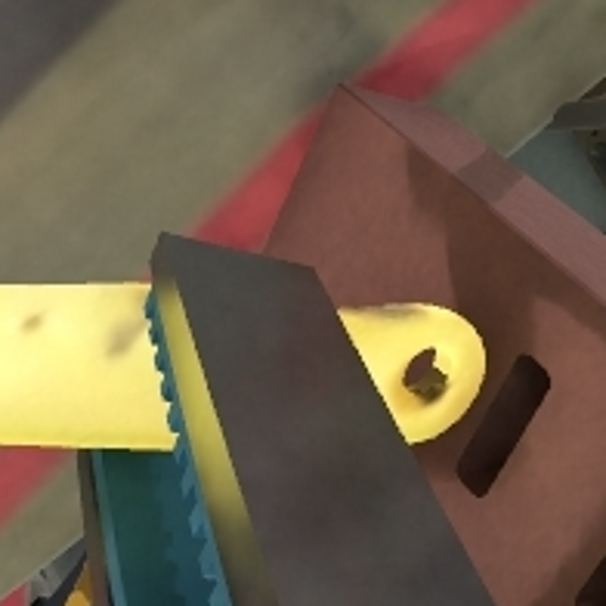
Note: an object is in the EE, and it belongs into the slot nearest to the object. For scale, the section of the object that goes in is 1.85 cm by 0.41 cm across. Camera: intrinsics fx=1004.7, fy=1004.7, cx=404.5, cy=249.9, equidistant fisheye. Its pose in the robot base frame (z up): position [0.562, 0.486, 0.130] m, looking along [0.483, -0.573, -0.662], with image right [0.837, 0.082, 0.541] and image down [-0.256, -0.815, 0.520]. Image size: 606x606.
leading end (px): (475, 377)
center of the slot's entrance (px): (501, 427)
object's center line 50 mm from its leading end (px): (110, 371)
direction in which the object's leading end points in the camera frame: [0.78, 0.08, 0.62]
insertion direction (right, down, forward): [0.73, 0.10, 0.68]
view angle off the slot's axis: 41 degrees
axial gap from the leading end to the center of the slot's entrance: 4.9 mm
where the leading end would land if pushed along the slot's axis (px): (500, 378)
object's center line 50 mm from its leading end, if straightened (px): (127, 366)

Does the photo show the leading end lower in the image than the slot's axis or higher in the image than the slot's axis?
higher

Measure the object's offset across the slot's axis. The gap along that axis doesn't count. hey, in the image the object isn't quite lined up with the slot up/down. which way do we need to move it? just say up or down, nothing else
down

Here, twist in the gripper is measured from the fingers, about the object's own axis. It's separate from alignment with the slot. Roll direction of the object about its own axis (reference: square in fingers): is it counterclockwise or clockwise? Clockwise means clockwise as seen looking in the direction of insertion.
counterclockwise

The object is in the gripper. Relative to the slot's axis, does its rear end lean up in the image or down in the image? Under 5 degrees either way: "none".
none

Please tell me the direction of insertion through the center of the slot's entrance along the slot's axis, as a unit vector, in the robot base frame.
[0.91, -0.41, 0.00]

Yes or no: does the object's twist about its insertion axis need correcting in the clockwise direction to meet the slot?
Yes

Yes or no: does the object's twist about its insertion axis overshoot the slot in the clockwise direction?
No

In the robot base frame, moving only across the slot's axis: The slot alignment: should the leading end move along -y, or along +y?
-y

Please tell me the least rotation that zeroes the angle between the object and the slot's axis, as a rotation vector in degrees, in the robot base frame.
[1, 3, -3]

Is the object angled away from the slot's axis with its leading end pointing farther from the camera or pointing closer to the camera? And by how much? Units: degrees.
closer, 5 degrees

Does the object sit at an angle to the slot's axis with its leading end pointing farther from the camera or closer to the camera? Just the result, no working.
closer

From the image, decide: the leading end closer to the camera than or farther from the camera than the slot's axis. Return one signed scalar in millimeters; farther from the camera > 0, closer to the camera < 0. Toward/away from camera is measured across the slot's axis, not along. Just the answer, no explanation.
0.2

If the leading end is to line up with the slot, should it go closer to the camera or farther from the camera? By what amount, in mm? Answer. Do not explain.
closer, 0.2 mm
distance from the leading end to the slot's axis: 6.6 mm
